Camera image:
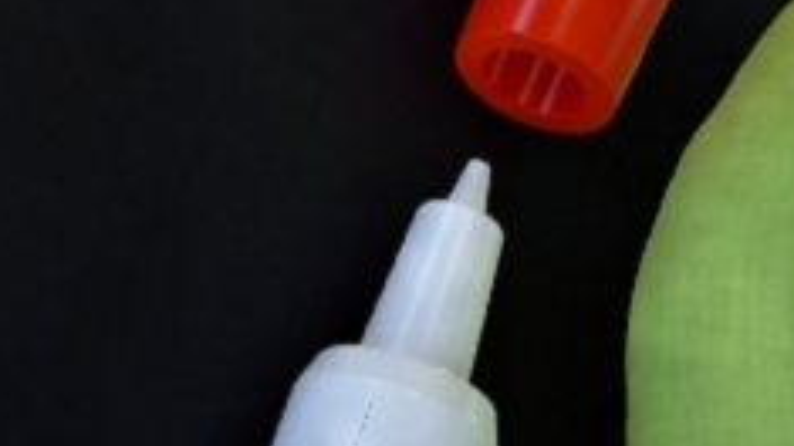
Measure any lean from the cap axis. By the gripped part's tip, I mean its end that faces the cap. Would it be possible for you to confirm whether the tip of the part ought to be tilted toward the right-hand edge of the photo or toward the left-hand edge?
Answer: It ought to be tilted toward the right-hand edge.

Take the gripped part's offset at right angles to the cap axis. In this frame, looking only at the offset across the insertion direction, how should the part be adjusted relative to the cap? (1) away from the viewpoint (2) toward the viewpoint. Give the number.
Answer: 2

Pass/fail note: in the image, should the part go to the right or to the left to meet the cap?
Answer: To the right
